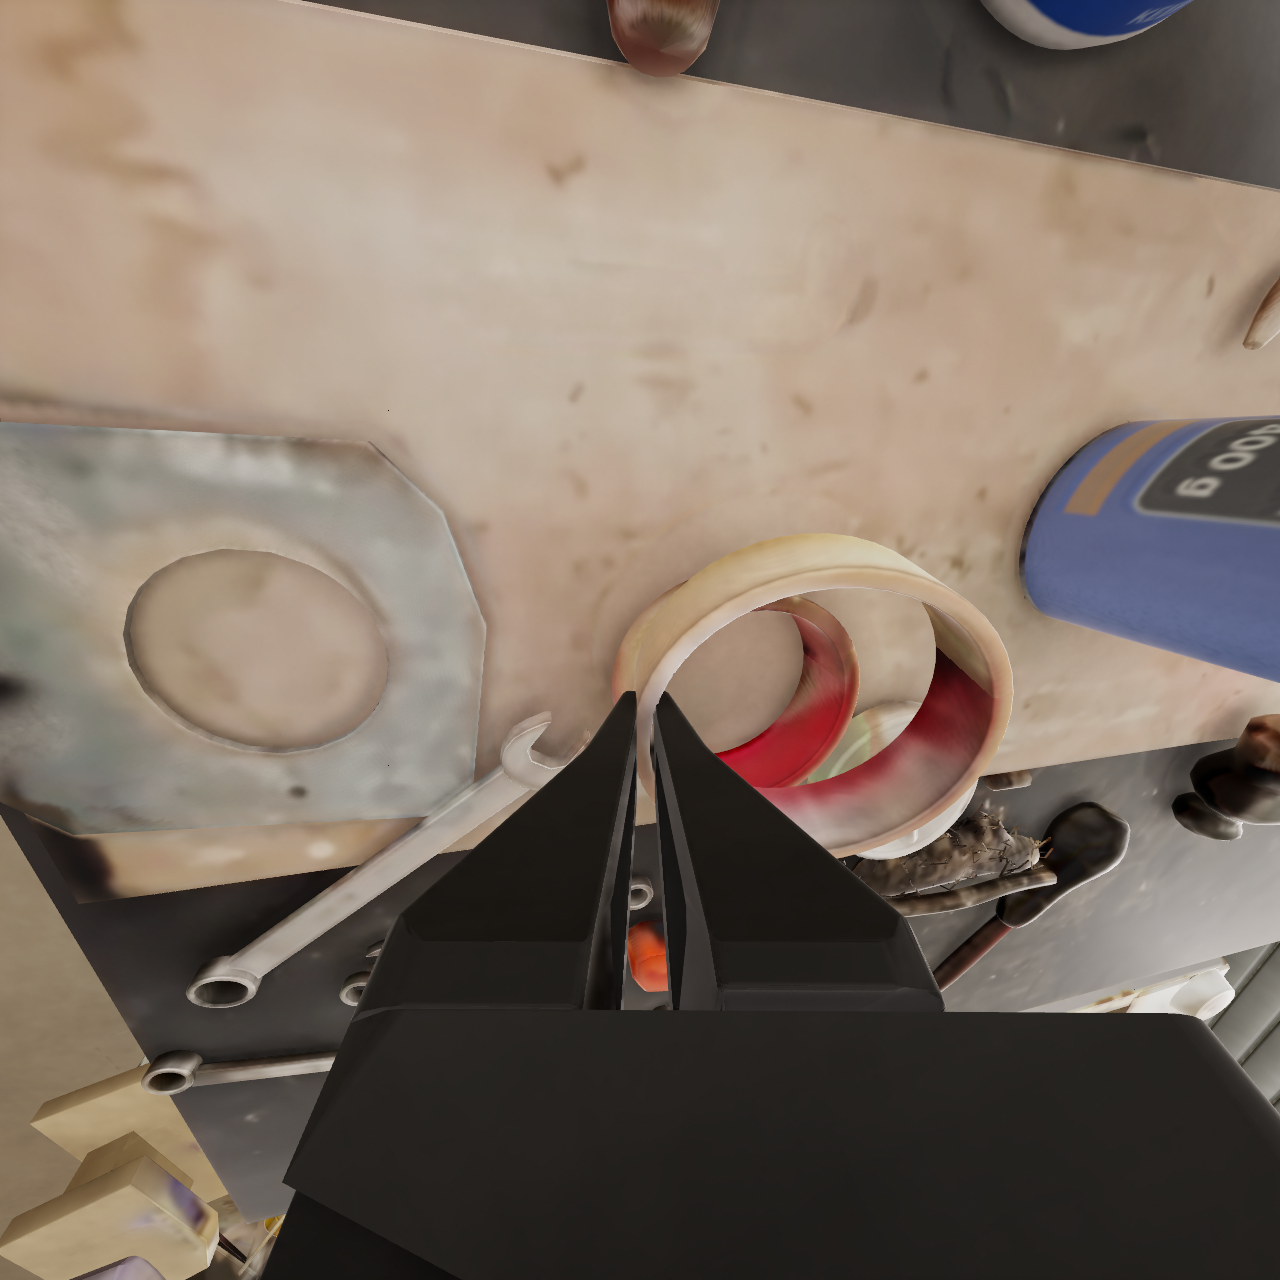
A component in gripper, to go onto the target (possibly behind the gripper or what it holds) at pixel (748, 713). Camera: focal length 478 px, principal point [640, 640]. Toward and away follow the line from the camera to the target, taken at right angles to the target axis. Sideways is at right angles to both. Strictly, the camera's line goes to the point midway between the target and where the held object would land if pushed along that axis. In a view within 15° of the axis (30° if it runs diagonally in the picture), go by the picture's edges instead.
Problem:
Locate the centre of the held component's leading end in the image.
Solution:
[789, 685]
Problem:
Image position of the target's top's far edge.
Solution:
[811, 776]
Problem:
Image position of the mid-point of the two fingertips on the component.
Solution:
[645, 710]
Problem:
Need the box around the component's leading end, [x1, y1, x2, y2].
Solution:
[634, 532, 953, 797]
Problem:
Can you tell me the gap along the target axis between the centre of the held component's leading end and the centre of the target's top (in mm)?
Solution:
16.2 mm
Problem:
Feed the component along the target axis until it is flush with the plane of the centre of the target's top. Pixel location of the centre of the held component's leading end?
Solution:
[762, 660]
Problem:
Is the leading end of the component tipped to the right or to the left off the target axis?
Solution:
right
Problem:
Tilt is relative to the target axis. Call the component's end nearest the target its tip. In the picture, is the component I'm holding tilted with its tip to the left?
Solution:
No
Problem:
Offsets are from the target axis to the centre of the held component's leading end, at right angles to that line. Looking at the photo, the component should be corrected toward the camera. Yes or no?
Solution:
No
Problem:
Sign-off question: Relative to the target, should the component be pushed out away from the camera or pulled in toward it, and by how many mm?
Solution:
Out away from the camera, 11.6 mm
